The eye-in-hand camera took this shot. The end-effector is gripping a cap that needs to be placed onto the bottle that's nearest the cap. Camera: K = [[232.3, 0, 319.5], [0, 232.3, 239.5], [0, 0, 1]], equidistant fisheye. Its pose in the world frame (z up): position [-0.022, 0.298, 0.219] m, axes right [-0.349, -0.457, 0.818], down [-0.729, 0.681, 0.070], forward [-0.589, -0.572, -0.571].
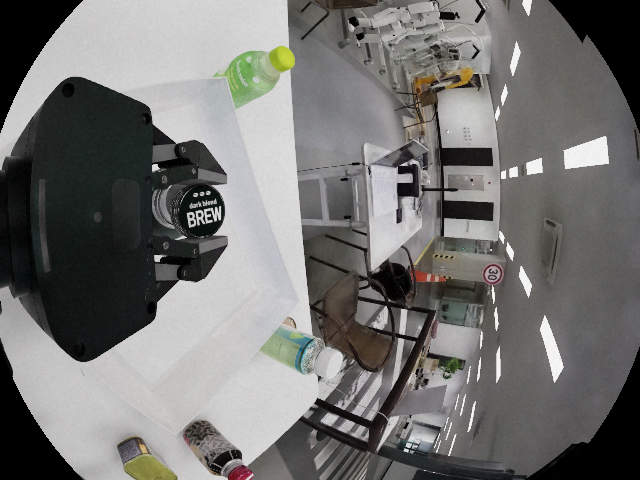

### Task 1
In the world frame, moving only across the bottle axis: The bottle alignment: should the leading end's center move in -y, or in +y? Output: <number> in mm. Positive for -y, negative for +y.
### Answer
3.3
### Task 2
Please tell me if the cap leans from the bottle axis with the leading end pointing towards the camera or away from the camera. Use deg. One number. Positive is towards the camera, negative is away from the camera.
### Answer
-1
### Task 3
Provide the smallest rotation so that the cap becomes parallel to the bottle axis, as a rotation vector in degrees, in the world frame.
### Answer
[1, 0, 0]
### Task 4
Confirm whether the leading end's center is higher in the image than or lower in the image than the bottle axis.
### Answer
Lower
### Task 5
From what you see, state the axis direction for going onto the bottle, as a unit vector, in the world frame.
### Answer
[0.00, 0.00, -1.00]
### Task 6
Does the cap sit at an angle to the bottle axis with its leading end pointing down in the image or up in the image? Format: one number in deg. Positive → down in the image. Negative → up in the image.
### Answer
0
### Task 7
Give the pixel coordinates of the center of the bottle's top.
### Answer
[185, 201]
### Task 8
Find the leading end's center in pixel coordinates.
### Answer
[193, 211]
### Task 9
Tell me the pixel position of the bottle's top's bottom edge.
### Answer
[188, 223]
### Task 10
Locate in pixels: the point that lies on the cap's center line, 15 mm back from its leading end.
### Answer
[201, 210]
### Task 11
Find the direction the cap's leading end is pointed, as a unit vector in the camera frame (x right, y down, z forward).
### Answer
[-0.81, -0.08, 0.58]
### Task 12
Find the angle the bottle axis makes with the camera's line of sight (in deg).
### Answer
22 degrees
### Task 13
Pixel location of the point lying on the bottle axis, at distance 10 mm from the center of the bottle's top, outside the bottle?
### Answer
[190, 200]
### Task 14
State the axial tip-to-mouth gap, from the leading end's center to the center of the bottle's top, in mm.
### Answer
9.7 mm
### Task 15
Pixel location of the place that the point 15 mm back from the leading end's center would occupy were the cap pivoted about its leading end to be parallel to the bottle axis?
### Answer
[201, 210]
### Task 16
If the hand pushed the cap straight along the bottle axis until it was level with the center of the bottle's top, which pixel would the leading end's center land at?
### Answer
[188, 211]
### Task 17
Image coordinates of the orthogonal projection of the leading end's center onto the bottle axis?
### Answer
[190, 200]
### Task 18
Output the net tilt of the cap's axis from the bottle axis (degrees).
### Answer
1 degree
